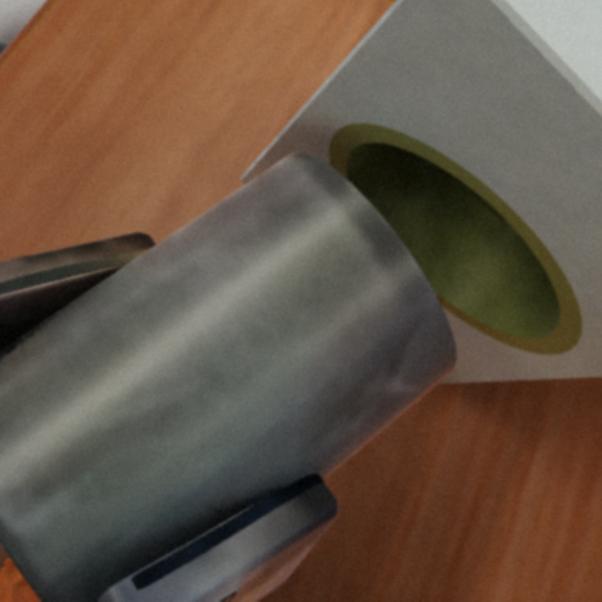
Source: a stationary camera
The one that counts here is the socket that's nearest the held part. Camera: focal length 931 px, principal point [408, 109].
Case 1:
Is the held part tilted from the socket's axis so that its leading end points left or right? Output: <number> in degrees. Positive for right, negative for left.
10
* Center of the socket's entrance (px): [447, 243]
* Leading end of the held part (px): [366, 264]
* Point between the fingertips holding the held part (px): [215, 397]
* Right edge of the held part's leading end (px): [450, 373]
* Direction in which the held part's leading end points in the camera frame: [0.76, -0.52, 0.40]
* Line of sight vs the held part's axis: 74°
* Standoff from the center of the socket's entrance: 11.5 mm
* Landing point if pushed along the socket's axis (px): [410, 215]
